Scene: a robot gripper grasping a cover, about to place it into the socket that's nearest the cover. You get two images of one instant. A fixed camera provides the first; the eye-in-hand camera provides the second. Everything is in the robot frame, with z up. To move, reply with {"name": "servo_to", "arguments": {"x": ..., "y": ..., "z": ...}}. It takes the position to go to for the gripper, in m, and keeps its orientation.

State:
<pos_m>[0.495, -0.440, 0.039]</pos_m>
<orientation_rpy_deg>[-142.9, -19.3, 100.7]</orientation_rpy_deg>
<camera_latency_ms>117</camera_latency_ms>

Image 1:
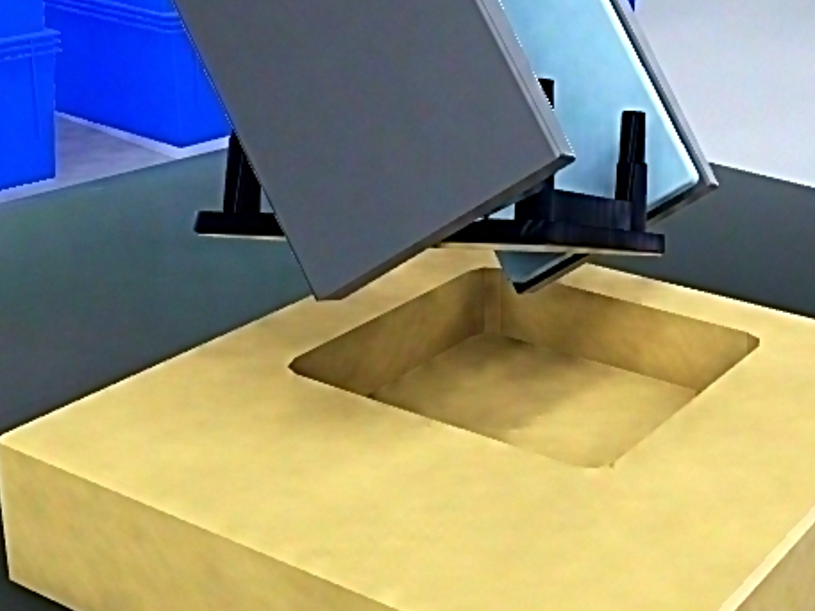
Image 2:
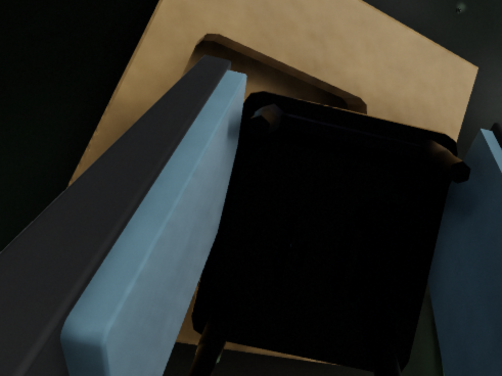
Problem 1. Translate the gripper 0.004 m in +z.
{"name": "servo_to", "arguments": {"x": 0.495, "y": -0.440, "z": 0.043}}
